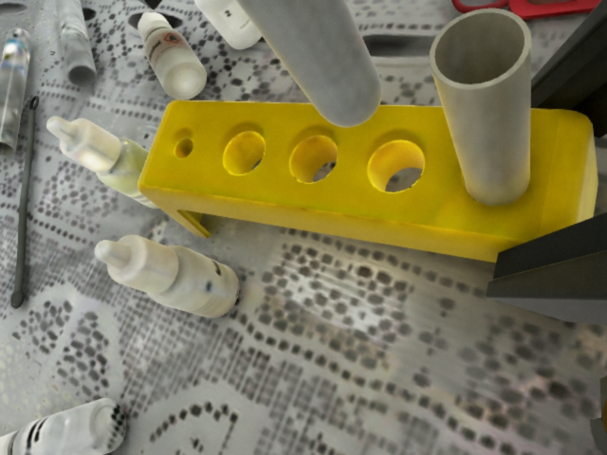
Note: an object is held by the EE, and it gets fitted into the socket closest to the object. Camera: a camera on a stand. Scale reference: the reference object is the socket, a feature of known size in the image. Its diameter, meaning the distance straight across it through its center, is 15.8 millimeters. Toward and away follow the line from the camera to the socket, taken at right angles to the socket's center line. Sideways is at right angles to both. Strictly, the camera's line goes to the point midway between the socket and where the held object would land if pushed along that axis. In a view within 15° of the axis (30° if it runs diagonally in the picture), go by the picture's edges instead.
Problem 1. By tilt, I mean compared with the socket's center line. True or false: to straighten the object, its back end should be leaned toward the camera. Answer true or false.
true
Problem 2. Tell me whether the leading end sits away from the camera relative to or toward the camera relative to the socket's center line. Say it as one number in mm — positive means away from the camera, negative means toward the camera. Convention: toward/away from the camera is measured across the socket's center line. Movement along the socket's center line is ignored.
2
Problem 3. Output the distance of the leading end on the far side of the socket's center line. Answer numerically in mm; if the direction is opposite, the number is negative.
2
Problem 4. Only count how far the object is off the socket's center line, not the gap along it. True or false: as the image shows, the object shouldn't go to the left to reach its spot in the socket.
True
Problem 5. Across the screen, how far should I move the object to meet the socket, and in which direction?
1 mm to the right
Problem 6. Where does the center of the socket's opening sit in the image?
(395, 166)
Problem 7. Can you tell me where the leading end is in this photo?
(355, 106)
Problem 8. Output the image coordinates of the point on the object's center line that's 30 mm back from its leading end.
(302, 15)
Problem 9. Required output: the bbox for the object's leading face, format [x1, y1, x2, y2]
[329, 82, 382, 130]
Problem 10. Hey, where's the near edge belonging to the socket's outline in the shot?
(408, 187)
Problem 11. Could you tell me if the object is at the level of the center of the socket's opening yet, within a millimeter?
no
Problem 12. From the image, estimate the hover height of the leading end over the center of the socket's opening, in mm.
31 mm
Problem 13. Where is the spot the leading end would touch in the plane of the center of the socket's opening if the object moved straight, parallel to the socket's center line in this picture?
(389, 162)
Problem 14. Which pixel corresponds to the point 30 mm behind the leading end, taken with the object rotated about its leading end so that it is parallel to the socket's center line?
(303, 18)
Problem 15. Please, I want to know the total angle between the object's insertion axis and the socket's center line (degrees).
2 degrees
